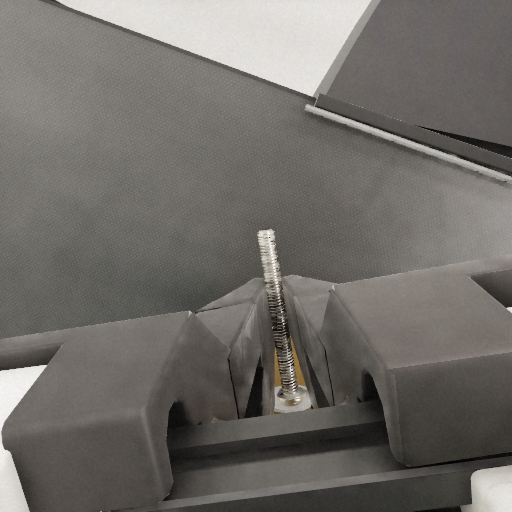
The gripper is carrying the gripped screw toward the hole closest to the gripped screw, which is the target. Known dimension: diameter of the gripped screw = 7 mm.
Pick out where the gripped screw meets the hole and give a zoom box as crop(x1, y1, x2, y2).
crop(200, 260, 430, 490)
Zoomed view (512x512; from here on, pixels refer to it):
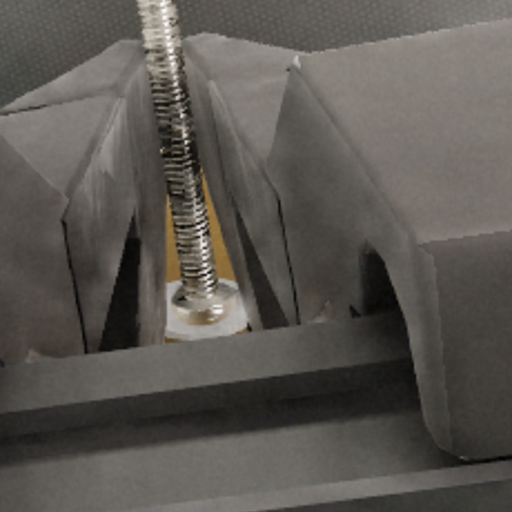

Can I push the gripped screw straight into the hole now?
No. Swing the gripped screw's rear end 4.3° right and 4.8° to the near side, pivoting on its leading end. Move the gripped screw 5.6 mm to the far side. Then guide it straight in.

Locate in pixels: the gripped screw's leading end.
(205, 318)

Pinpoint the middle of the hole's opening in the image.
(198, 307)

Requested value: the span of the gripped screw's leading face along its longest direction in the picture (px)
64

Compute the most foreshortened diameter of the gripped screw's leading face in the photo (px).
28

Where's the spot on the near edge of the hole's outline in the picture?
(200, 334)

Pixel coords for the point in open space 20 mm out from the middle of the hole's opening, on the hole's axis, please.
(186, 142)

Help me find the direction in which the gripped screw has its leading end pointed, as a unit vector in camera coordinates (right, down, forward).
[0.16, 0.98, 0.15]

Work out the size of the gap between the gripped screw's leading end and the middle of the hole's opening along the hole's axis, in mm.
1.8

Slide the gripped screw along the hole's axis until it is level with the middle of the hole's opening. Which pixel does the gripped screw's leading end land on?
(206, 332)

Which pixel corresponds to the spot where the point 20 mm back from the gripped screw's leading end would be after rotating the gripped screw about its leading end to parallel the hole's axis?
(192, 145)
